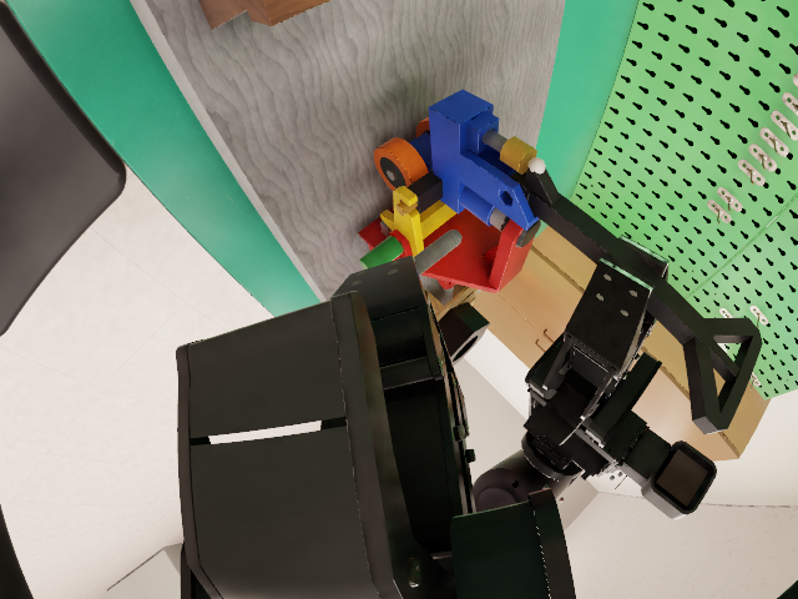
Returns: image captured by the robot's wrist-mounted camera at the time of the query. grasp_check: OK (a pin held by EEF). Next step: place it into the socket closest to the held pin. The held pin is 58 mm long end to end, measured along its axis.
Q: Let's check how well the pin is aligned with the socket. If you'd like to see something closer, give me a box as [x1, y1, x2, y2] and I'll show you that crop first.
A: [380, 150, 550, 320]
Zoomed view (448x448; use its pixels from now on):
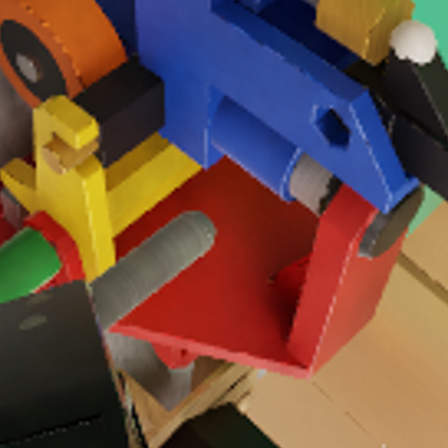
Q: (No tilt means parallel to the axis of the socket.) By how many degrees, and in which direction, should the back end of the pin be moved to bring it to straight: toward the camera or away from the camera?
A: 5°, away from the camera
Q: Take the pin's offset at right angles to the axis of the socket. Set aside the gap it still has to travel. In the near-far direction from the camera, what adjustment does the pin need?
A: Move it nearer the camera.
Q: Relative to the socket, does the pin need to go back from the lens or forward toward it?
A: Forward toward the lens, 3.6 mm.
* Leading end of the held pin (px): [203, 224]
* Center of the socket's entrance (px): [330, 127]
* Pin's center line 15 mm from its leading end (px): [143, 271]
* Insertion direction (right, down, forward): [0.76, -0.62, 0.20]
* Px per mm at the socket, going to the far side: 3.0
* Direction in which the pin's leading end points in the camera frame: [0.75, -0.60, 0.28]
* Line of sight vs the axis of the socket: 55°
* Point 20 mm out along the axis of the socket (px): [259, 183]
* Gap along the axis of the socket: 32.2 mm
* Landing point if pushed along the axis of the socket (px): [321, 132]
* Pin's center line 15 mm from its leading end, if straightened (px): [141, 273]
